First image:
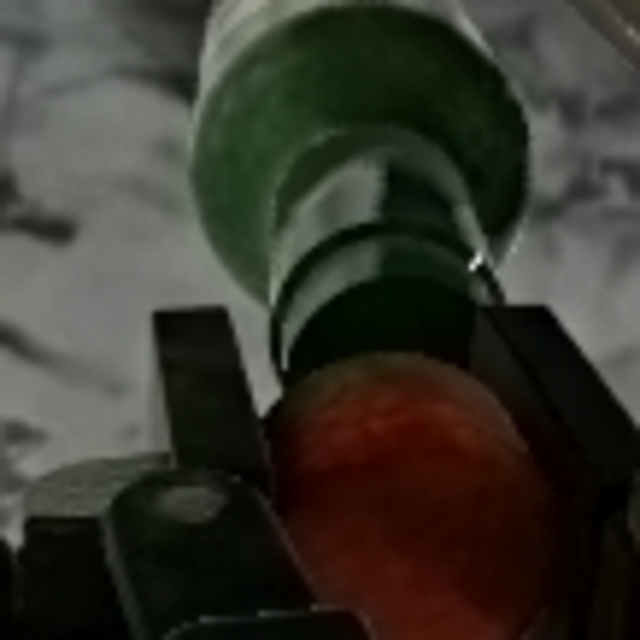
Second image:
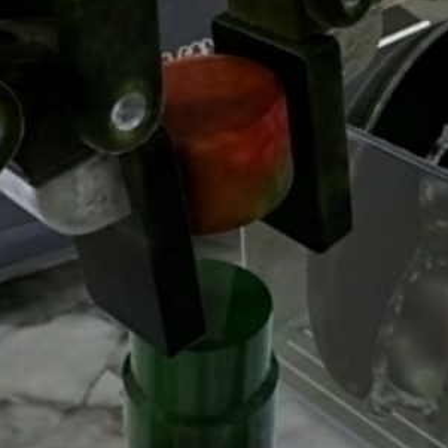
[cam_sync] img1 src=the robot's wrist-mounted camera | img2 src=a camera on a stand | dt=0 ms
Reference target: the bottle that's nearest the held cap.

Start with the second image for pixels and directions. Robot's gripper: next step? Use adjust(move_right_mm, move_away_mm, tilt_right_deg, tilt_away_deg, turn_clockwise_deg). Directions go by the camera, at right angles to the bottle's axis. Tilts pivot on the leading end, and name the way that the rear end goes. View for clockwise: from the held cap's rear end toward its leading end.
adjust(-1.3, -3.1, 8, 4, 0)
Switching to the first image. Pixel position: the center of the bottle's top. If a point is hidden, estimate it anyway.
(398, 385)
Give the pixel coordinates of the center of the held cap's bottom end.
(378, 486)
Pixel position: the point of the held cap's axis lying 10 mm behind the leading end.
(401, 541)
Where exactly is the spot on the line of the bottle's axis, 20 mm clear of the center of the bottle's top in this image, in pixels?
(413, 470)
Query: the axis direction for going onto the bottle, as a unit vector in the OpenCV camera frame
[0.10, -0.35, 0.93]
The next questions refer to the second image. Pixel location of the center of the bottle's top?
(200, 302)
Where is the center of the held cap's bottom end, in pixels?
(208, 182)
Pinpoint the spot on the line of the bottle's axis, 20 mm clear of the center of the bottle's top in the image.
(199, 195)
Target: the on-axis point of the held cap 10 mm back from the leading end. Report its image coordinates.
(199, 127)
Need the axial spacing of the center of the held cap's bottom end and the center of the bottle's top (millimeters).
20.3
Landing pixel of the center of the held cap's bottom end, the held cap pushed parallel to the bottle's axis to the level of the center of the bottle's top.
(209, 290)
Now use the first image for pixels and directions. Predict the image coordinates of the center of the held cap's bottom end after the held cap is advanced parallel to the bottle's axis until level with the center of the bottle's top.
(367, 399)
